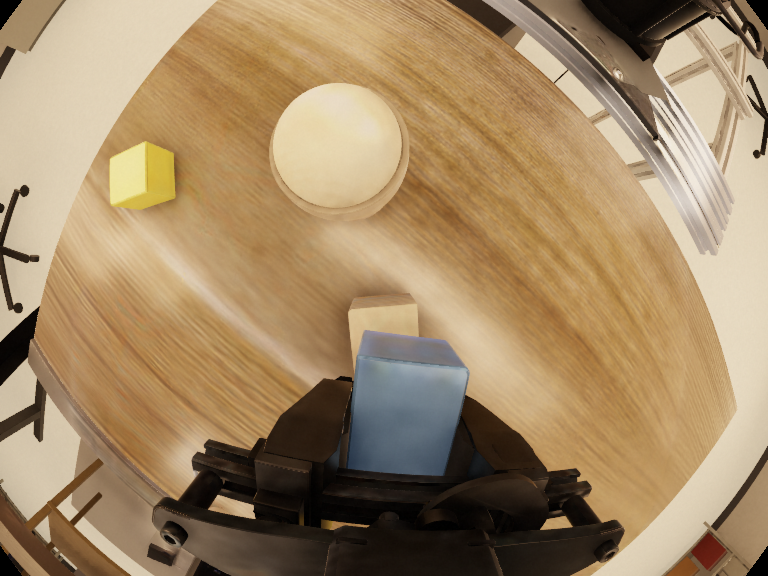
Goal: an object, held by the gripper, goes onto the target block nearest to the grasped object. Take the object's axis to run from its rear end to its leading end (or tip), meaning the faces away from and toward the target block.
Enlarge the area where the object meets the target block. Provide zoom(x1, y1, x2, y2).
zoom(250, 230, 540, 520)
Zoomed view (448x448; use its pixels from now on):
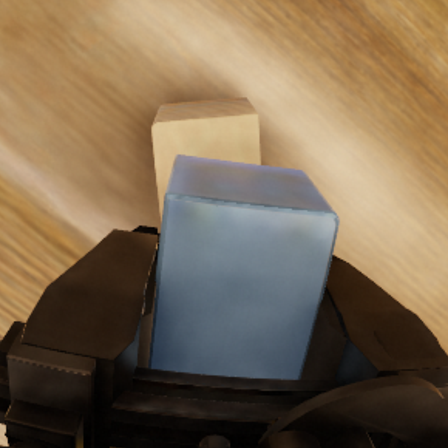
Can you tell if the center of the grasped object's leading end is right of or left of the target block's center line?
right
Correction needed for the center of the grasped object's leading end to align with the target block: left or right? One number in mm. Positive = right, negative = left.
-1.7
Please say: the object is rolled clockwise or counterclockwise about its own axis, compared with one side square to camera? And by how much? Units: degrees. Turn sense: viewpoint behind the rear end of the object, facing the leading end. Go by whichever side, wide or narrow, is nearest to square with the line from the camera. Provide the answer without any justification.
clockwise, 11.7°
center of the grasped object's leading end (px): (224, 281)
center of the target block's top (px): (212, 221)
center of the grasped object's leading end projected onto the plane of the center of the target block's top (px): (219, 236)
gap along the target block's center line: 26.2 mm
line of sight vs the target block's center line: 23.0°
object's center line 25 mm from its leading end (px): (228, 339)
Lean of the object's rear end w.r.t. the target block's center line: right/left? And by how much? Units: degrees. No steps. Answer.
left, 0.9°
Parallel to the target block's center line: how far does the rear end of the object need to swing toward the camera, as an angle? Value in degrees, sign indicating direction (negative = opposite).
-2.3
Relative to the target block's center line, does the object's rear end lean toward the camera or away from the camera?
toward
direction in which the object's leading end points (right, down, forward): [0.00, -0.09, 1.00]
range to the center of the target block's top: 14.2 cm
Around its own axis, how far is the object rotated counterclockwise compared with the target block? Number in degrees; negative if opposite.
-11.3
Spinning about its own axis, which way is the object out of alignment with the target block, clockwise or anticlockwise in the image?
It's out clockwise.
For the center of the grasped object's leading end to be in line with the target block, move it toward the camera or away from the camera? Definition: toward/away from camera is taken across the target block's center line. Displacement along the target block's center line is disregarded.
toward
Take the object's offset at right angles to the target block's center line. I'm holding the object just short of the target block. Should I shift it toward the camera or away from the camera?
I should shift it toward the camera.
